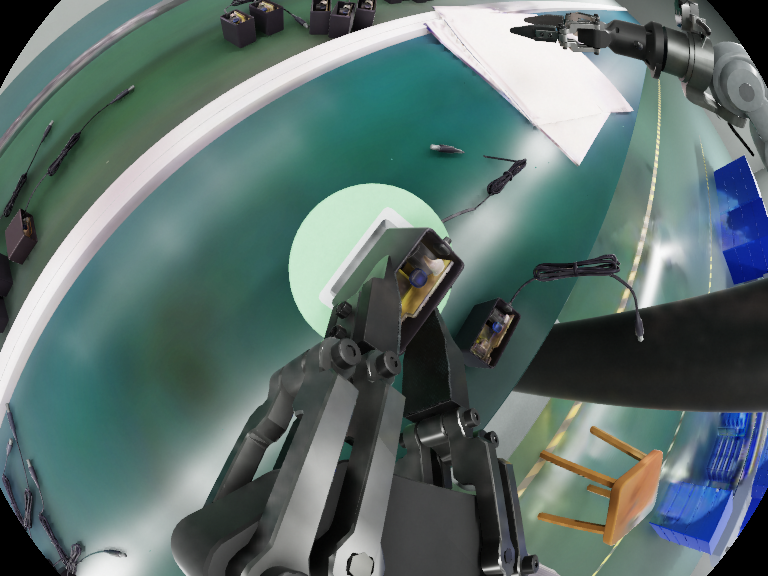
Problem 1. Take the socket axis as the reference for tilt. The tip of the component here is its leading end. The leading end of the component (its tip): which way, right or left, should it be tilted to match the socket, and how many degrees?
Right, 9°
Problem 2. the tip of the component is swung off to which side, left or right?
left
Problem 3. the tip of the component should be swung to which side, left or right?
right
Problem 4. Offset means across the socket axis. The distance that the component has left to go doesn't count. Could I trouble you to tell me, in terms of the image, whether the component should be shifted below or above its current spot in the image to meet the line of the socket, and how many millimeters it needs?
Above, 3.9 mm
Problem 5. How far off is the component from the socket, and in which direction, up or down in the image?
3.9 mm down
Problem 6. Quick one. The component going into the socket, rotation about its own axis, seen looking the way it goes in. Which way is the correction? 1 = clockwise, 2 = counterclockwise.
2
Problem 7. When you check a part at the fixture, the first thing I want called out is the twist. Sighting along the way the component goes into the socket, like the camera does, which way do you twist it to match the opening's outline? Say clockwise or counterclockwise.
counterclockwise
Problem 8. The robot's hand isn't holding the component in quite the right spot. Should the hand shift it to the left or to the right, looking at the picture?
It should shift it to the right.
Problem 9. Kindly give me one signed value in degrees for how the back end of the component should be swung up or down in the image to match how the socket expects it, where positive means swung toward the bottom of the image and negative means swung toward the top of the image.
-2°
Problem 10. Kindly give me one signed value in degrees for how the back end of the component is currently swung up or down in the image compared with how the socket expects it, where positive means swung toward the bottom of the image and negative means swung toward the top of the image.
+2°
